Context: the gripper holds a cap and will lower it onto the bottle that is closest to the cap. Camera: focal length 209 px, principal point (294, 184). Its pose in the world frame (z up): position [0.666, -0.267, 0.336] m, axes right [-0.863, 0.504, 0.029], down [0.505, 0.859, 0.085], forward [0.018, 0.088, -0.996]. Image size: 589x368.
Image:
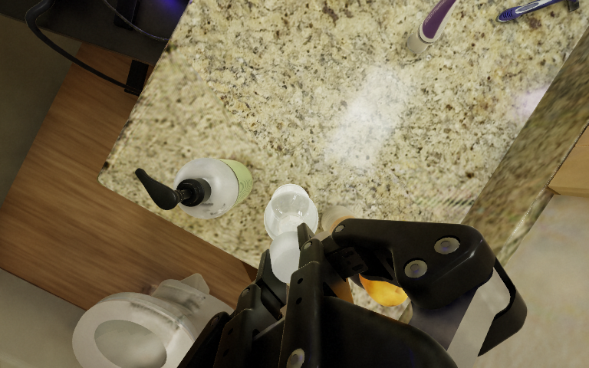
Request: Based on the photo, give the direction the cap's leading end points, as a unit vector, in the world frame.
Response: [0.00, -0.31, -0.95]

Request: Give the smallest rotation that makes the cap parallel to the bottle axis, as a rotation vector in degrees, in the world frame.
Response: [18, 0, 0]

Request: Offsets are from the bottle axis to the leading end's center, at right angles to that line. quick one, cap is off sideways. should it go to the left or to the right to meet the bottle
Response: to the right

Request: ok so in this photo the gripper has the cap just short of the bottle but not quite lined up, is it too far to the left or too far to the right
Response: too far to the left

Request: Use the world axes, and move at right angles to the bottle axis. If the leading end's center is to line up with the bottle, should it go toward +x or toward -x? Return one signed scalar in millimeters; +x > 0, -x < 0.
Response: -1.9

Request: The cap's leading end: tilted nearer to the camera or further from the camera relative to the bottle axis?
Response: Nearer

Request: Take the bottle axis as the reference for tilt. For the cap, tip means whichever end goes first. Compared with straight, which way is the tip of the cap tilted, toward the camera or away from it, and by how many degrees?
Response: Toward the camera, 16°

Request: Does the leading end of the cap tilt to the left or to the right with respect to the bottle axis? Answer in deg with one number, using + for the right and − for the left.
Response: -8

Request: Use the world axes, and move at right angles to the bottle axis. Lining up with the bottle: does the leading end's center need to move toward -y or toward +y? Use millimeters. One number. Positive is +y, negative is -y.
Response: 0.6

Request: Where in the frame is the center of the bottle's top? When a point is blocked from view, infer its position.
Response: (291, 232)

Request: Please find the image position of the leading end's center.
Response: (289, 248)

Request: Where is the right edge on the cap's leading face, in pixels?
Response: (309, 245)

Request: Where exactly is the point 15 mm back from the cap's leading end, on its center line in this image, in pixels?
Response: (293, 263)

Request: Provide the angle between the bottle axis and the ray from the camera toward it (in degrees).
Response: 18 degrees

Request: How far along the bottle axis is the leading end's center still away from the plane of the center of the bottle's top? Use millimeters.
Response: Unclear from this far: roughly 17 to 36 mm. A closer look would settle it.

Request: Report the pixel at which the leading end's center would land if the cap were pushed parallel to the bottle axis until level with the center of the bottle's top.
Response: (289, 233)
